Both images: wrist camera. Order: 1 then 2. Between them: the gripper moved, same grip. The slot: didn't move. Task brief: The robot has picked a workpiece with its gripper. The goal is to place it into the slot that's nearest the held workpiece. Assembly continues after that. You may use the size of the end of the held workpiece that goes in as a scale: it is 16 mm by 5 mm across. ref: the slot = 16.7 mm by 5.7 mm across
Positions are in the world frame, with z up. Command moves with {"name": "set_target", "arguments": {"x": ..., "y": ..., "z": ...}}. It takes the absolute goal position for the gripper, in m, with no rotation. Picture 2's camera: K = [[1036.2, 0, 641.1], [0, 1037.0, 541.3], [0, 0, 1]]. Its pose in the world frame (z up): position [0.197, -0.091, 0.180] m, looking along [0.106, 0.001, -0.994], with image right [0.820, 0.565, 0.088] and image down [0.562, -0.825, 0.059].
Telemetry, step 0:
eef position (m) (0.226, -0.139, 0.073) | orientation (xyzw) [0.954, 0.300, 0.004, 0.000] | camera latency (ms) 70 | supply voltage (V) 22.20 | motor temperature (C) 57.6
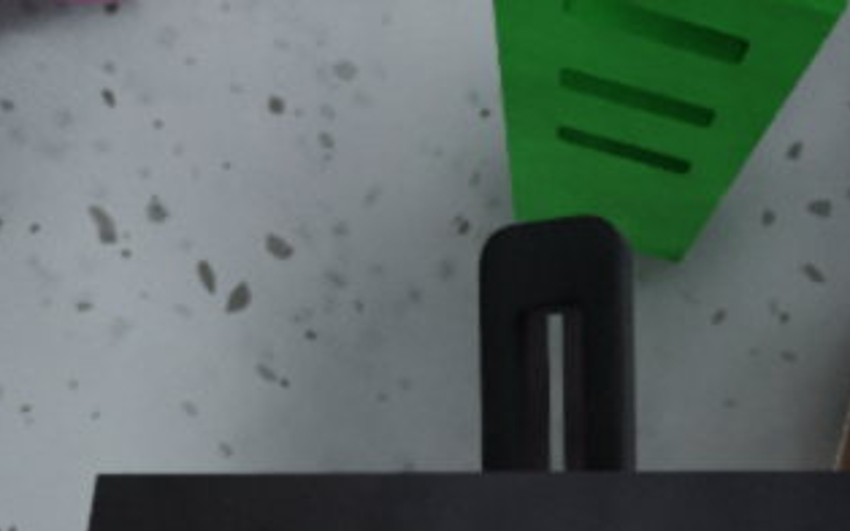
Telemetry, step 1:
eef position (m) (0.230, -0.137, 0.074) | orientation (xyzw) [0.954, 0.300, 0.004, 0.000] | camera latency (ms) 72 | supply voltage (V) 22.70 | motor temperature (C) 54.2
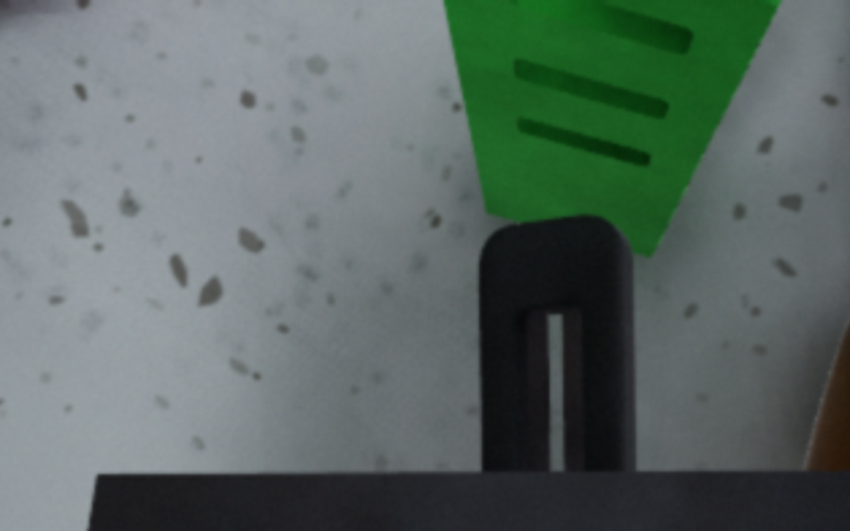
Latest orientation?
[0.954, 0.300, 0.004, 0.000]

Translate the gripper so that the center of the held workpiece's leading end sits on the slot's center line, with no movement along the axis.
{"name": "set_target", "arguments": {"x": 0.230, "y": -0.137, "z": 0.070}}

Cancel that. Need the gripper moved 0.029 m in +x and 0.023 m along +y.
{"name": "set_target", "arguments": {"x": 0.259, "y": -0.114, "z": 0.074}}

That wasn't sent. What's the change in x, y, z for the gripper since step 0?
(0.004, 0.002, 0.001)
